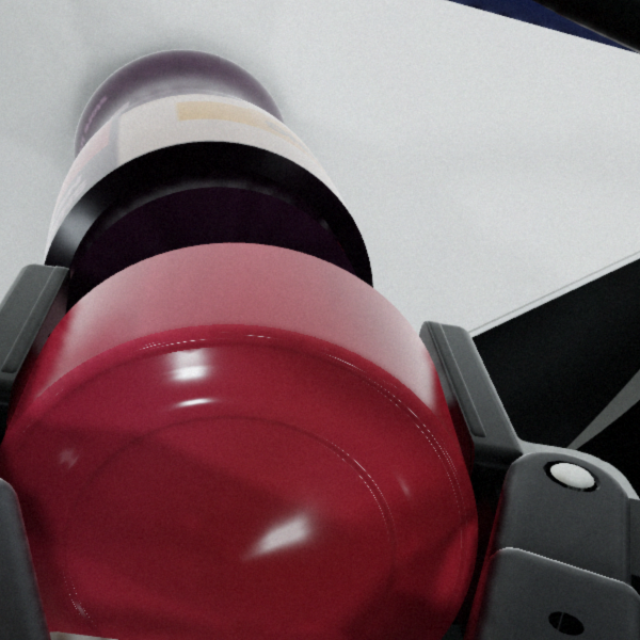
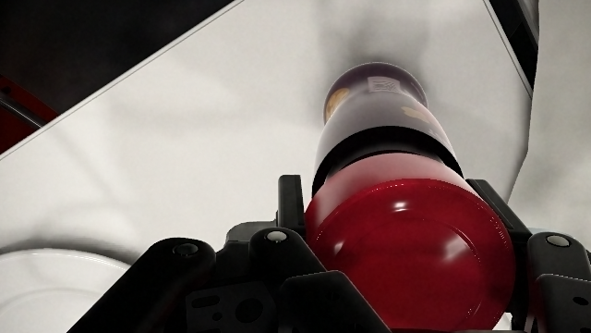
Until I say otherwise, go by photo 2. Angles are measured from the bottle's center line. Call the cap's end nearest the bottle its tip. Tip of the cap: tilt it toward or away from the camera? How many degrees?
Toward, 4°
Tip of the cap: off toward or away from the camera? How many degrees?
Away, 4°
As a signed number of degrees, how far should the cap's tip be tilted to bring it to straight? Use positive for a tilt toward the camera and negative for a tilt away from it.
+4°
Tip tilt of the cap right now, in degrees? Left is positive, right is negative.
+7°
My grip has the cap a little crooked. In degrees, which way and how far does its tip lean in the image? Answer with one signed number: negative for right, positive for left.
7°
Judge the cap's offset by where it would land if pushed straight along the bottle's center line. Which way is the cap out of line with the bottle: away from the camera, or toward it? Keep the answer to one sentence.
It is out of line toward the camera.
